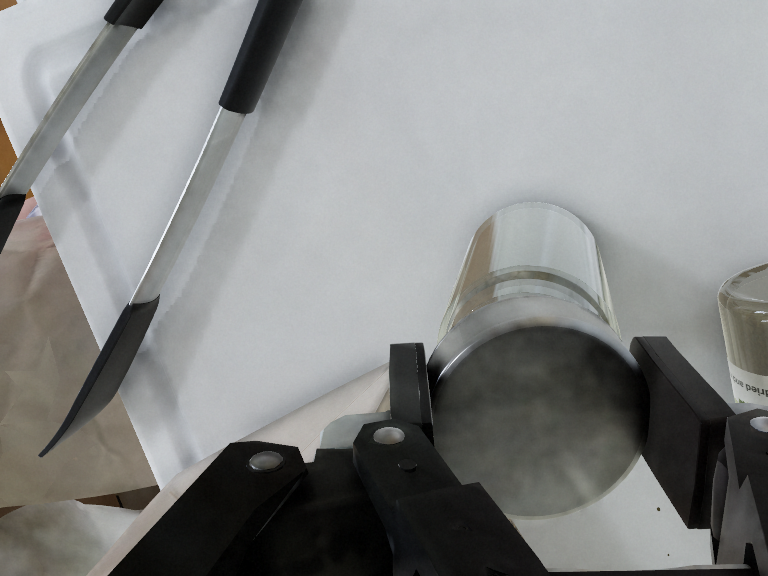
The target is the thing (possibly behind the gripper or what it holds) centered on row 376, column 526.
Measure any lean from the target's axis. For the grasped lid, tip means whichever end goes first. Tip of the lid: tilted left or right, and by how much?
Left by 11.5°
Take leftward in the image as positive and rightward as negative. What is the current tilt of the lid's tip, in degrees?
11.5°
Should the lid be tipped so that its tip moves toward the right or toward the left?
Its tip should move toward the right.
